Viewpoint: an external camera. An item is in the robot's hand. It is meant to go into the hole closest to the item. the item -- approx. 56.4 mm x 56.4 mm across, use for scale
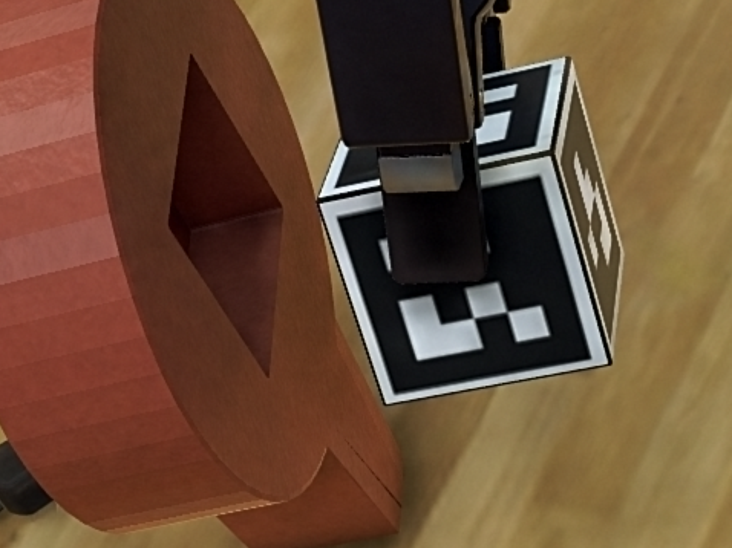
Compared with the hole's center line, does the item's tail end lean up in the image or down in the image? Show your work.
Leading end at [367, 252]
50 mm back along its center line: [565, 212]
If it were straight, that would be at [562, 205]
The difference has a component of 7.1 px down in the image
At about 4.2 px/mm, that's 7.1 / 4.2 = 1.7 mm
Its tail end leans asin(1.7 / 50) = 2° that way, so its leading end points up in the image
So: Down
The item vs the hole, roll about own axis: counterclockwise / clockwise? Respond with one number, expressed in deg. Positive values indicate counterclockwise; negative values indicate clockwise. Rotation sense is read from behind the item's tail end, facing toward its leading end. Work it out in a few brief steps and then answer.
Across its leading end, its midline runs from [333, 149] to [399, 350]
Matched to the hole, that would run from [329, 174] to [402, 324]
So it's rolled about 21° clockwise
So: -21
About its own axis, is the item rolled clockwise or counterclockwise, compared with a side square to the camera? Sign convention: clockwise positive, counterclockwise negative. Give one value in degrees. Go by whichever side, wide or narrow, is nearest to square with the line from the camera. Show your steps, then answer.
Across its leading end, its midline runs from [333, 149] to [399, 350]
Square to the camera, that would run from [344, 138] to [389, 365]
So it's rolled about 25° counterclockwise
So: -25
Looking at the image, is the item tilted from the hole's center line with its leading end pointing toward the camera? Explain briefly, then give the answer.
If it were straight, the item would be seen about 73° from end-on
It's seen about 75° from end-on
Its tail end leans 75 - 73 = 2° away from the camera, so its leading end points toward the camera
So: Yes
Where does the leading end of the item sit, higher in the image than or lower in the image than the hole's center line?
Lower
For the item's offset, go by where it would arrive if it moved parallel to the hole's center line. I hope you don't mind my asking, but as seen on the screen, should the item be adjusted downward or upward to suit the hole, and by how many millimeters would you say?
Upward, 16.4 mm
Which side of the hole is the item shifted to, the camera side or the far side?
The far side, 5.8 mm.
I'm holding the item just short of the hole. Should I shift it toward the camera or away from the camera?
I should shift it toward the camera.
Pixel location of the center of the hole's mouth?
[229, 216]
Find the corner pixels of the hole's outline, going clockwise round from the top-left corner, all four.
[190, 51], [283, 208], [268, 380], [167, 226]
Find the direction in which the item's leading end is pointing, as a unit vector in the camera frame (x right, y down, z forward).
[-0.95, 0.18, 0.27]
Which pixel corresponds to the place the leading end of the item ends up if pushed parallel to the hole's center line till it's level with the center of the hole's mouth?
[253, 279]
